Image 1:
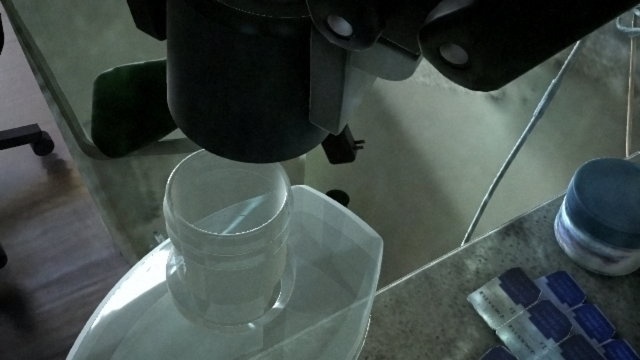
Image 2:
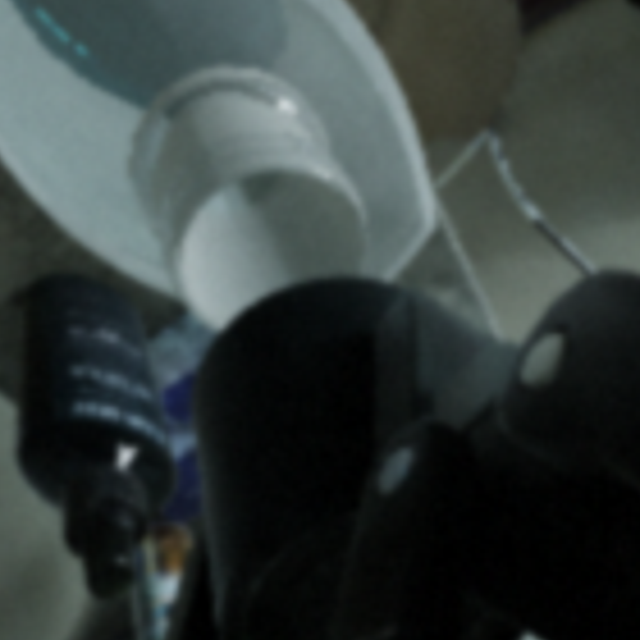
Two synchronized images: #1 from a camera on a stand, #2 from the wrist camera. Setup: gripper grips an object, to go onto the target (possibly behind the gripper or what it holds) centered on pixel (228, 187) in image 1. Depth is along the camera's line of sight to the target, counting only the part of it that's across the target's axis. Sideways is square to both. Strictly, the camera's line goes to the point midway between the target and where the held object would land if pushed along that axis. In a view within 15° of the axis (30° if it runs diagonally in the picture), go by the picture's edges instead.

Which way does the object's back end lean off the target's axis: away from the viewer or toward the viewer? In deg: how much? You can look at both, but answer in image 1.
toward, 5°
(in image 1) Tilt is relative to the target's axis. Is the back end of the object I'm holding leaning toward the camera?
Yes.
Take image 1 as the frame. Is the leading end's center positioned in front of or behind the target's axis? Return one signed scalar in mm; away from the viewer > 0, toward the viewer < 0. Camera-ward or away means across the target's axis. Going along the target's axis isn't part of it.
1
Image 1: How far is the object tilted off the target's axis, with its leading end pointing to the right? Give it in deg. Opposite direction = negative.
-5
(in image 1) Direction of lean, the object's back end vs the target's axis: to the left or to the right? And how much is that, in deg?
right, 5°
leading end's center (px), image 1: [253, 98]
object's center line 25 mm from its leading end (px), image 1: [263, 19]
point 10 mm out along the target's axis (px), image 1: [227, 163]
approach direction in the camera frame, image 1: [-0.07, 0.66, 0.75]
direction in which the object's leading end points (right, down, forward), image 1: [-0.16, 0.60, 0.79]
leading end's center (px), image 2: [328, 391]
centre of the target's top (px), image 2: [273, 258]
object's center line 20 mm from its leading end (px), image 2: [355, 486]
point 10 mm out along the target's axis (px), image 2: [286, 285]
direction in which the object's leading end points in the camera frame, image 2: [-0.17, -0.57, 0.80]
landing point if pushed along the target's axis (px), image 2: [282, 293]
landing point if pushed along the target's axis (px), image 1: [254, 183]
